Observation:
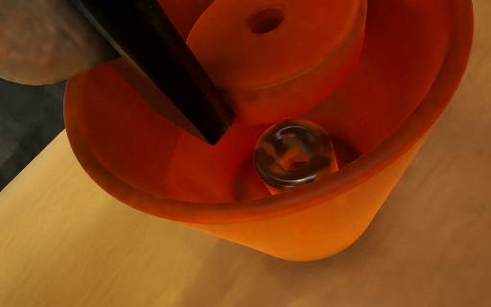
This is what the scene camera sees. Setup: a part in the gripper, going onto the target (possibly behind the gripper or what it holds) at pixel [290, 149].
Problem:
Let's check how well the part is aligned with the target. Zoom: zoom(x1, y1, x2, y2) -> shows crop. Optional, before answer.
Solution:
zoom(170, 0, 430, 260)
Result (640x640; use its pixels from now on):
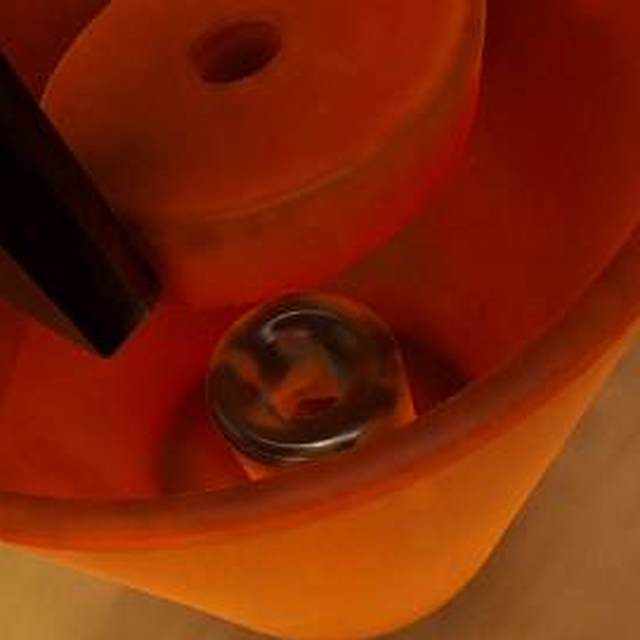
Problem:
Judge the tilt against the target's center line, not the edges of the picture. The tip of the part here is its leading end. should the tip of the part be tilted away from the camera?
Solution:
yes
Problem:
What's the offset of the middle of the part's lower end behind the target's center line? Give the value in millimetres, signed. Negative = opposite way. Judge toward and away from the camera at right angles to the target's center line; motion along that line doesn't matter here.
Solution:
-1.8
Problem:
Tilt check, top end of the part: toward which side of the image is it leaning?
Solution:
Left
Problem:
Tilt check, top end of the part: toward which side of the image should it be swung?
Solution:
Right
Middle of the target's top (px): (296, 367)
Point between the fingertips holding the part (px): (223, 114)
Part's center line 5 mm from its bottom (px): (240, 95)
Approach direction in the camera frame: [0.30, 0.47, 0.83]
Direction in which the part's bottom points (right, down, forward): [0.35, 0.49, 0.80]
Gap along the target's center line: 42.4 mm
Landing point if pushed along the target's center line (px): (329, 368)
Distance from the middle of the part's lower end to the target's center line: 4.4 mm
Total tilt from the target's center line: 3 degrees
